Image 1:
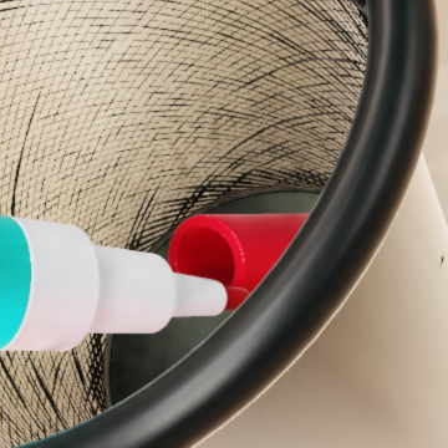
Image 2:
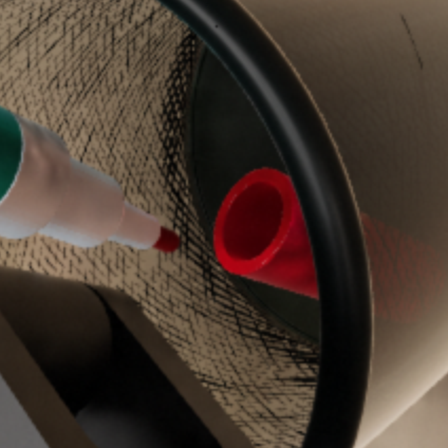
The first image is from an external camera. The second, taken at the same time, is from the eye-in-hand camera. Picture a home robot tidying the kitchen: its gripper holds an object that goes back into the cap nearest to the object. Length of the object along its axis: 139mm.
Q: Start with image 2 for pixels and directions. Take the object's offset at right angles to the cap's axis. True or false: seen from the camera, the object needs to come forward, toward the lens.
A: True
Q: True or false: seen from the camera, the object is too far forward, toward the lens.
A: False
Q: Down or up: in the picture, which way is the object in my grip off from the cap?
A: down
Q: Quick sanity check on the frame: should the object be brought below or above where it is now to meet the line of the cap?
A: Above
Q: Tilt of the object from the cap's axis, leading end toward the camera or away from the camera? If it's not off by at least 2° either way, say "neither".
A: away
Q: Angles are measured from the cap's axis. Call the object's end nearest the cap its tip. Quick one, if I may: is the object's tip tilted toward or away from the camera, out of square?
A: Away
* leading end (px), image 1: (246, 300)
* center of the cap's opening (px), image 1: (203, 262)
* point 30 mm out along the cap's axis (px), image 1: (73, 279)
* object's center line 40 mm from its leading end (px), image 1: (25, 283)
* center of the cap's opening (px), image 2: (251, 220)
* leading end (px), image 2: (174, 243)
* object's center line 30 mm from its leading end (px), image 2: (48, 192)
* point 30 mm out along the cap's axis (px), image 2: (104, 160)
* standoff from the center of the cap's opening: 4.4 mm
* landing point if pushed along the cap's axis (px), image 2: (194, 251)
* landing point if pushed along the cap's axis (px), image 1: (262, 296)
